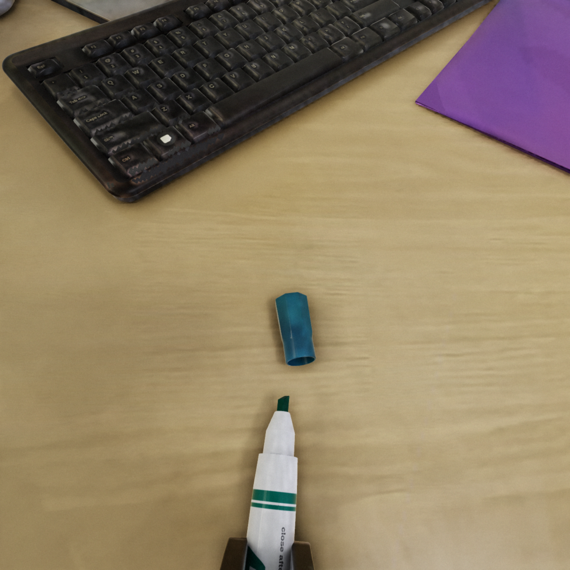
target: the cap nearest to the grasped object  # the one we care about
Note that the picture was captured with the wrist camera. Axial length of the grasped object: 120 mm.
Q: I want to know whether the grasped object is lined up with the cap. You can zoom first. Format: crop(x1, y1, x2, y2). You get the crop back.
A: crop(200, 320, 360, 480)
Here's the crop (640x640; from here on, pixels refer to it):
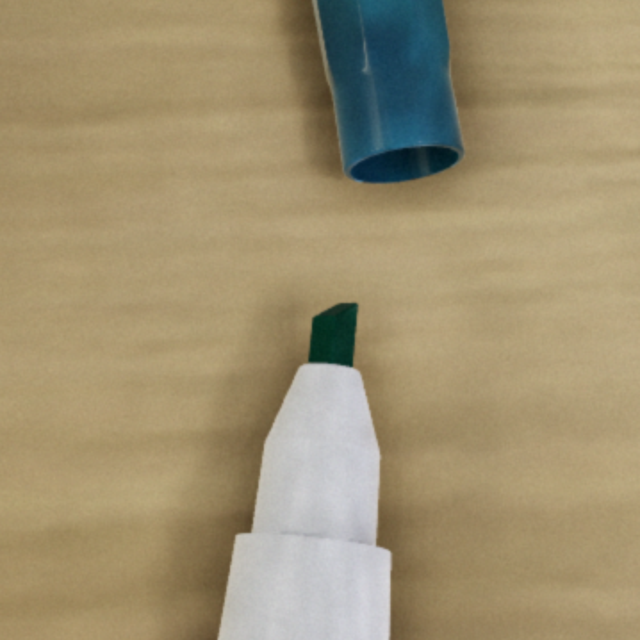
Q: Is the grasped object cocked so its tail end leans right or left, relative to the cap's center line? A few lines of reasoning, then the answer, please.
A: Leading end at [341, 299]
30 mm back along its center line: [312, 606]
If it were straight, that would be at [383, 604]
The difference has a component of 70.4 px left
At about 10.08 px/mm, that's 70.4 / 10.08 = 7.0 mm
Its tail end leans asin(7.0 / 30) = 13° that way, so its leading end points right
So: left
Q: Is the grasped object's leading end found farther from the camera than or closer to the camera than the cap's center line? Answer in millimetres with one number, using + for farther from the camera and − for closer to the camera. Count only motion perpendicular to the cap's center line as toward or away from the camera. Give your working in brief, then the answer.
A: Leading end at [341, 299], cap at [404, 164]
Gap along the axis ≈ 15.7 mm
Pushed straight in, it lands at [321, 161]
Its miss has a component of 16.1 px closer to the camera
Scale that way ≈ 2.55 px/mm
Offset = 16.1 / 2.55 = 6.3 mm
So: -6.3
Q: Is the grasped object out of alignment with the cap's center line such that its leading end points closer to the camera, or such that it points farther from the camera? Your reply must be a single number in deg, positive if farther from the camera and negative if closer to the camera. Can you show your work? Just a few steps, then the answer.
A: If it were straight, the grasped object would be seen about 78° from end-on
It's seen about 77° from end-on
Its tail end leans 78 - 77 = 1° closer to the camera, so its leading end points farther from the camera
So: 1
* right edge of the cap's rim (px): [459, 156]
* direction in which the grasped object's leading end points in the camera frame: [0.10, -0.86, 0.49]
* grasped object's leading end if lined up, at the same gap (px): [427, 298]
